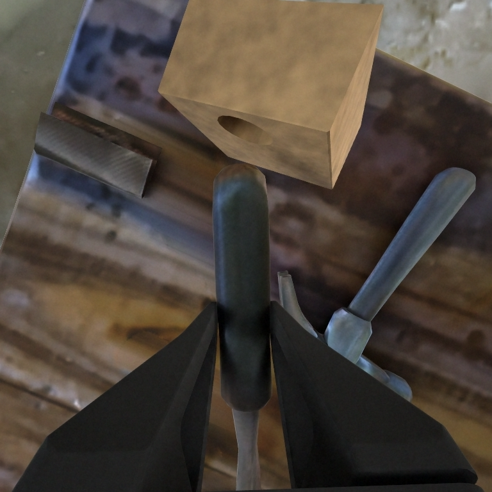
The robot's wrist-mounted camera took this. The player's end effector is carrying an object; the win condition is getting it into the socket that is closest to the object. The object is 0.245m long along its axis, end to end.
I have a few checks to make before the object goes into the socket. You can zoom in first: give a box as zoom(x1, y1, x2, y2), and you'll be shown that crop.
zoom(120, 80, 420, 380)
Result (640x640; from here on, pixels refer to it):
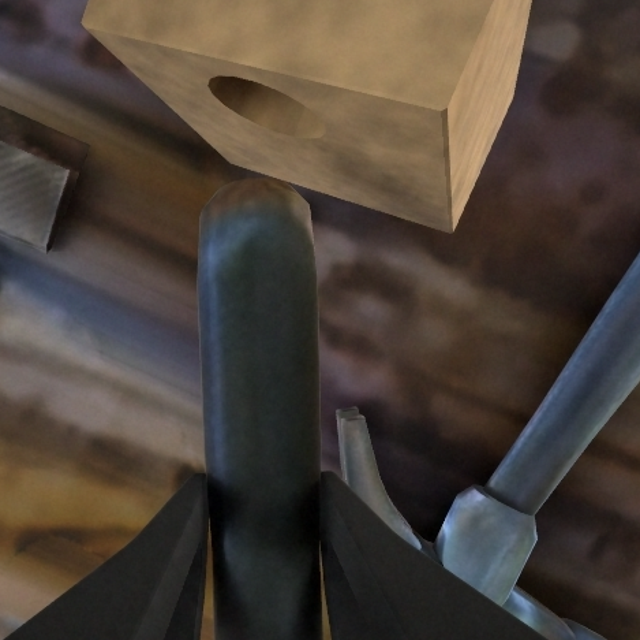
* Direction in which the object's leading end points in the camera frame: [-0.03, -0.99, 0.13]
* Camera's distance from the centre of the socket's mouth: 12.8 cm

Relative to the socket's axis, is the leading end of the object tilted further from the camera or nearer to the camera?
Further

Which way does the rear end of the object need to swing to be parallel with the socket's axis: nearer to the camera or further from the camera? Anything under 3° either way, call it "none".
Further
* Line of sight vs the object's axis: 65°
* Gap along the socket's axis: 17.7 mm

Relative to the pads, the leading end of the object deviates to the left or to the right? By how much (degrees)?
Left, 1°
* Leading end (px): (254,194)

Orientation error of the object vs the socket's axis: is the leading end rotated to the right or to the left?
Left

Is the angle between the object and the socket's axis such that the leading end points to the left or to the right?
Left
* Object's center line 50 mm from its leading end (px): (260,402)
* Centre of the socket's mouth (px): (266,109)

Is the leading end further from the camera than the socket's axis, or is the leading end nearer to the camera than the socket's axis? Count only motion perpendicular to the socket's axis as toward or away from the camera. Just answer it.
Further

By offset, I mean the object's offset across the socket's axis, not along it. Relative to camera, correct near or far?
Near
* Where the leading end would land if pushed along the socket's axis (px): (282,122)
